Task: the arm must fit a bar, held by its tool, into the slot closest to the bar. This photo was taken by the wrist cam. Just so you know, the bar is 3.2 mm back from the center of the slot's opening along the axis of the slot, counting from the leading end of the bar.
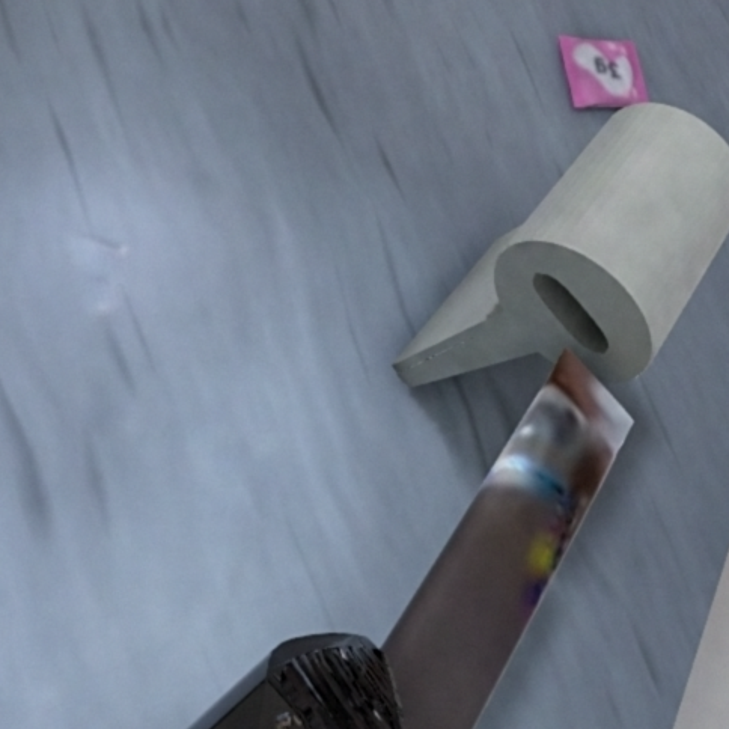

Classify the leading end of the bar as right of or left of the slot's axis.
right
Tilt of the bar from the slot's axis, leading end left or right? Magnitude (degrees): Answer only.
left, 2°
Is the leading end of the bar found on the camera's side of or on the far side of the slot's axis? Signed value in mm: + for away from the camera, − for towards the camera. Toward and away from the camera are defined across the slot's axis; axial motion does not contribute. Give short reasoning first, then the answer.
Leading end at (600, 383), slot at (570, 313)
Gap along the axis ≈ 3.2 mm
Pushed straight in, it lands at (607, 372)
Its miss has a component of 25.6 px away from the camera
Scale that way ≈ 2.72 px/mm
Offset = 25.6 / 2.72 = 9.4 mm
So: +9.4
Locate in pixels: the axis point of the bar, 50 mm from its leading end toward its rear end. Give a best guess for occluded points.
(479, 594)
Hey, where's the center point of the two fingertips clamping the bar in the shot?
(402, 717)
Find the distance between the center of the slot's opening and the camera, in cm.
23.9 cm
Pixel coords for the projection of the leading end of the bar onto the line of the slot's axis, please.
(562, 323)
